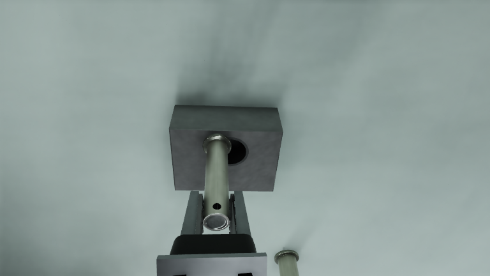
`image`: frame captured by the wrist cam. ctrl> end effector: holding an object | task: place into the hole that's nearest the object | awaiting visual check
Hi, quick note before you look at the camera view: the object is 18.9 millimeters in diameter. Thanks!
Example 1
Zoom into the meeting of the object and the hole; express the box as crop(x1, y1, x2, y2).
crop(140, 100, 270, 230)
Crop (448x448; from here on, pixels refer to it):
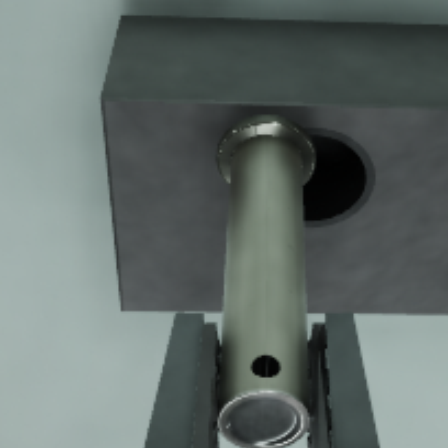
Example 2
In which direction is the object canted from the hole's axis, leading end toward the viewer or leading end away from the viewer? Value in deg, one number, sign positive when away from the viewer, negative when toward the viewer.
0.4
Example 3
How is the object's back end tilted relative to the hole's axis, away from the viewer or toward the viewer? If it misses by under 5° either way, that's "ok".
ok
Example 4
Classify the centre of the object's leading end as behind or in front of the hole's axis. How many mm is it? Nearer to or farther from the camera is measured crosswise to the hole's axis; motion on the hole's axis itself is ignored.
6.4 mm in front
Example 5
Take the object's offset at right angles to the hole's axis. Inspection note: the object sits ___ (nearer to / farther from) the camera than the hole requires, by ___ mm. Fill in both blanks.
Nearer to, 6.4 mm
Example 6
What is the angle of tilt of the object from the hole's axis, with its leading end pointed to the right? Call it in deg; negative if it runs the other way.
-1.1
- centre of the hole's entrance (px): x=311, y=179
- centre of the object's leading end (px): x=266, y=153
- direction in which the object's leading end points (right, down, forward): [-0.07, -0.60, 0.80]
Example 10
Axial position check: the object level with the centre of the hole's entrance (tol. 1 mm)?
yes
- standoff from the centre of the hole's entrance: 0.2 mm
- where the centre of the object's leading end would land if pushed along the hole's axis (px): x=266, y=152
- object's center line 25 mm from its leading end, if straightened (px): x=263, y=243
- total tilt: 1.2°
